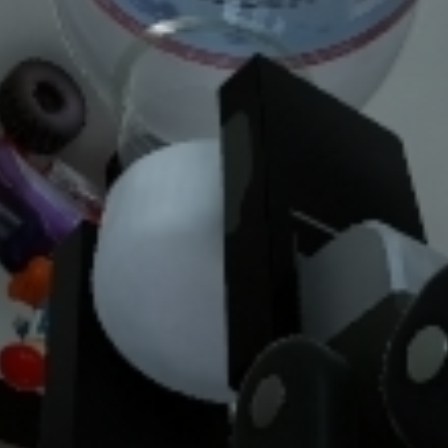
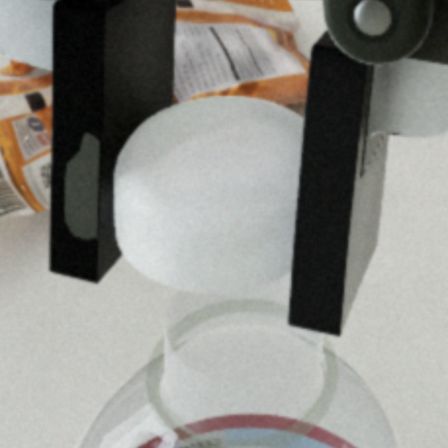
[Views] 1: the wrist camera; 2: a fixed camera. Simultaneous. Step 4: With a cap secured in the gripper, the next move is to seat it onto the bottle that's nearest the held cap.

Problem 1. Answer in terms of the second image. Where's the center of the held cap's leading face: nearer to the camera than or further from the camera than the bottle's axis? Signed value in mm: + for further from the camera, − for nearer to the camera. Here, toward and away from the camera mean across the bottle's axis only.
3
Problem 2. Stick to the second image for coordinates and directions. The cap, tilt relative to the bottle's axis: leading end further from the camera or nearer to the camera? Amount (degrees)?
Further, 1°
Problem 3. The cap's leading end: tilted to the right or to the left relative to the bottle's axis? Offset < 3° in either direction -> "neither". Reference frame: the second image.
neither
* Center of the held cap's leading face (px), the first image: [225, 236]
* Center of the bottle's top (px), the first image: [206, 158]
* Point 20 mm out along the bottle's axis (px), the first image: [190, 282]
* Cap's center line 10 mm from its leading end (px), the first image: [217, 304]
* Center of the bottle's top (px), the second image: [246, 316]
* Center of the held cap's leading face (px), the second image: [223, 218]
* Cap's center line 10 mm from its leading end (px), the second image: [223, 159]
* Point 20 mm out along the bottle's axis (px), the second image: [250, 202]
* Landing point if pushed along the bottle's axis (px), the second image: [221, 303]
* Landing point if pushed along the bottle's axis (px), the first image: [235, 145]
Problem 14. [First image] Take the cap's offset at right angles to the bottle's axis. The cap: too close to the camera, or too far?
Too close
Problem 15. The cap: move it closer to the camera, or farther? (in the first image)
Farther
